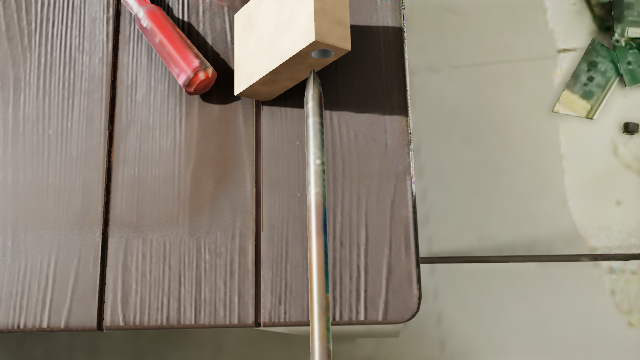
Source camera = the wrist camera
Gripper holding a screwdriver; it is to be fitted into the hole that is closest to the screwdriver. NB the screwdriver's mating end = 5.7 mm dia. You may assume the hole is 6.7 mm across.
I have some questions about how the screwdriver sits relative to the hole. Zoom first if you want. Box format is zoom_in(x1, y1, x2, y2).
zoom_in(240, 20, 380, 160)
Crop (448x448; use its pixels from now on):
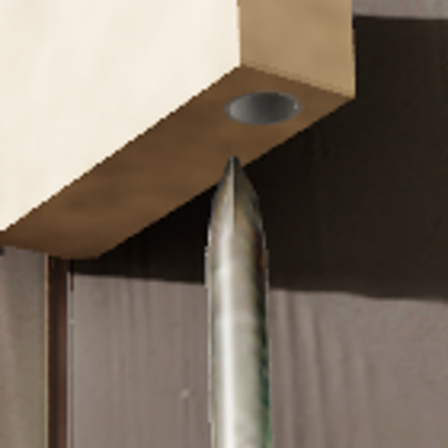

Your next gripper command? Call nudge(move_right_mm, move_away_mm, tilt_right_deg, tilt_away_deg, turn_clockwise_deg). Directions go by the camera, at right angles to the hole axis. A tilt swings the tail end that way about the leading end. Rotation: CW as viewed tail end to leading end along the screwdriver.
nudge(3.0, 1.7, 0, 4, 0)

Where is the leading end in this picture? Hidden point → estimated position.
[233, 157]

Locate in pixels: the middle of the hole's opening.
[263, 108]

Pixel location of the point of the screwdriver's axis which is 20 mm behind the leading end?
[239, 348]

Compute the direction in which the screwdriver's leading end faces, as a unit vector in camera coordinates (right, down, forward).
[-0.03, -0.95, 0.30]

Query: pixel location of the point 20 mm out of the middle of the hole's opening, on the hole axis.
[270, 299]

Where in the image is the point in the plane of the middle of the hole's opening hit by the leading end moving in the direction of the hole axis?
[231, 102]

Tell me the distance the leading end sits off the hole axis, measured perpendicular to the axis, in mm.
3.5 mm
